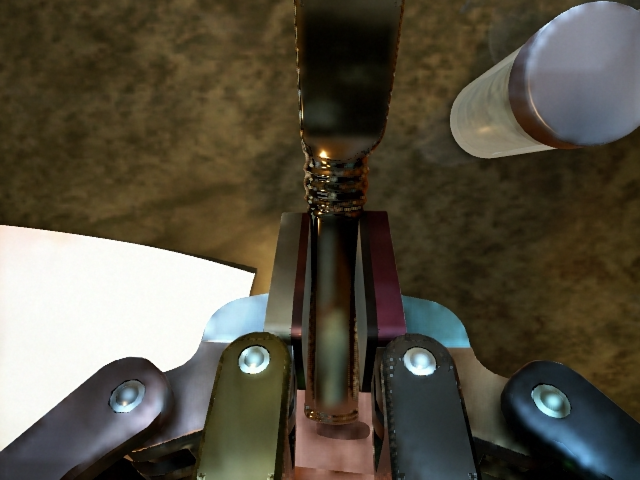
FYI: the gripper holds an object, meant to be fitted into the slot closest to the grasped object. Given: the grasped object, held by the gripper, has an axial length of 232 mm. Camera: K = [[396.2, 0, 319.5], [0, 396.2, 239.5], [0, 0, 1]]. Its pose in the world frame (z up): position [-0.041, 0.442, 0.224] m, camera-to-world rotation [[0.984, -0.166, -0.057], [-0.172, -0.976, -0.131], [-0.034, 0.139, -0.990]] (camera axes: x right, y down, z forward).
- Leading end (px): (331,415)
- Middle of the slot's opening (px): (342,428)
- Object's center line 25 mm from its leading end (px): (331,379)
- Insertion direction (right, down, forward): [0.02, 0.89, 0.45]
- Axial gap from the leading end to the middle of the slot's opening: 10.7 mm
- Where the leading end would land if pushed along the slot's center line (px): (331,433)
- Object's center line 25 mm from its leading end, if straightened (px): (330,368)
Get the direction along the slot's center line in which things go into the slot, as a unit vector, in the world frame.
[-0.15, -0.93, -0.33]
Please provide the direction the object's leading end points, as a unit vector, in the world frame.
[-0.16, -0.85, -0.50]
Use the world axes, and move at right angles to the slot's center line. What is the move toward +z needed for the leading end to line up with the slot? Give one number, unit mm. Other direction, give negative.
-2.2
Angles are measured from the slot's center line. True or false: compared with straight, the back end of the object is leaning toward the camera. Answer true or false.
true
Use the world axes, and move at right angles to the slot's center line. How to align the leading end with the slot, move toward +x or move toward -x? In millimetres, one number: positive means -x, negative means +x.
-4.6
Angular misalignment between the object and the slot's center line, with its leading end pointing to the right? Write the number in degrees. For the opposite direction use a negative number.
-1.1
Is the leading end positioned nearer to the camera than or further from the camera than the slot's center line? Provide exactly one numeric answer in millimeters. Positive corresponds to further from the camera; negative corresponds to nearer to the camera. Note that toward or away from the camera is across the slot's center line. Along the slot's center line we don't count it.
-2.3
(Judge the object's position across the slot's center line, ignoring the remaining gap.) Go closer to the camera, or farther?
Farther.
